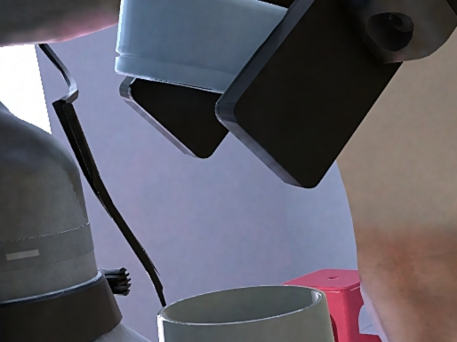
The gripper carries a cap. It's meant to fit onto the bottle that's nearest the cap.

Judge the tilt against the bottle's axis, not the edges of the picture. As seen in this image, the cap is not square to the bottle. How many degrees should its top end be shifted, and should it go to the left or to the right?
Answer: 14 degrees, to the left
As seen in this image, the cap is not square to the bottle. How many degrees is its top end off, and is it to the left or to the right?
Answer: 14 degrees, to the right
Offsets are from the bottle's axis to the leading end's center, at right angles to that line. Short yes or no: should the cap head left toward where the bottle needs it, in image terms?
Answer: Yes
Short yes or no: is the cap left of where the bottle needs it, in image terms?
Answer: No
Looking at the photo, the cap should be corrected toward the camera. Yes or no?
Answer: Yes
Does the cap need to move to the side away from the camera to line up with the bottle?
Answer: No
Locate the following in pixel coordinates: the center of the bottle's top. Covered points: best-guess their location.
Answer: [243, 303]
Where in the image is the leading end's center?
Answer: [221, 92]
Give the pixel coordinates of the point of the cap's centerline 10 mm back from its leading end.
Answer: [227, 38]
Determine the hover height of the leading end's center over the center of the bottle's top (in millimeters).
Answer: 39.4 mm
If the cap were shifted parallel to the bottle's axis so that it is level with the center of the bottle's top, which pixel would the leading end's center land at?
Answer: [247, 289]
